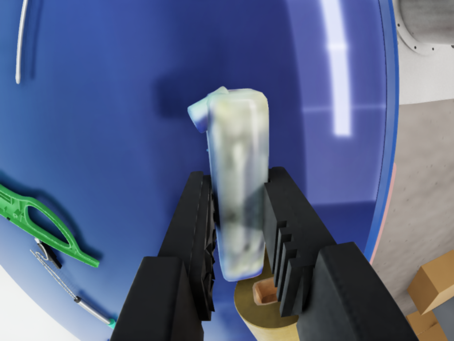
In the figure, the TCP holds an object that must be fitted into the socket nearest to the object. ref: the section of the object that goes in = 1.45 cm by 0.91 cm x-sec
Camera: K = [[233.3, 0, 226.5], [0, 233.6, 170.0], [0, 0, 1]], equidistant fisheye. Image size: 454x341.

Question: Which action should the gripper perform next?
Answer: Swing the object's tail end 15° left, pivoting on its leading end. Roll it 9° clockwise, as seen from its tail end. Move the object 9 mm right and 7 mm to the near side. Then push it straight in.
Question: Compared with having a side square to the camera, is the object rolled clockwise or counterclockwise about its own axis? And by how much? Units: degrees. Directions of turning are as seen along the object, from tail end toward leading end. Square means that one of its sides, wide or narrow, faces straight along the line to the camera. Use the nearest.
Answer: 12° counterclockwise
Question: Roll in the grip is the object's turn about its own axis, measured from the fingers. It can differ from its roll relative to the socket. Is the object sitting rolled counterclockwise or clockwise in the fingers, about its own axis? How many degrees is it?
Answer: 9° counterclockwise
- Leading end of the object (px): [241, 272]
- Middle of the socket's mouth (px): [276, 288]
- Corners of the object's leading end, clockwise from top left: [222, 267], [255, 261], [262, 277], [226, 284]
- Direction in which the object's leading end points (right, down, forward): [0.06, 0.90, 0.44]
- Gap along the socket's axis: 9 mm
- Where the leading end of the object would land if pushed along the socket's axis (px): [247, 285]
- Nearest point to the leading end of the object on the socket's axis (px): [272, 276]
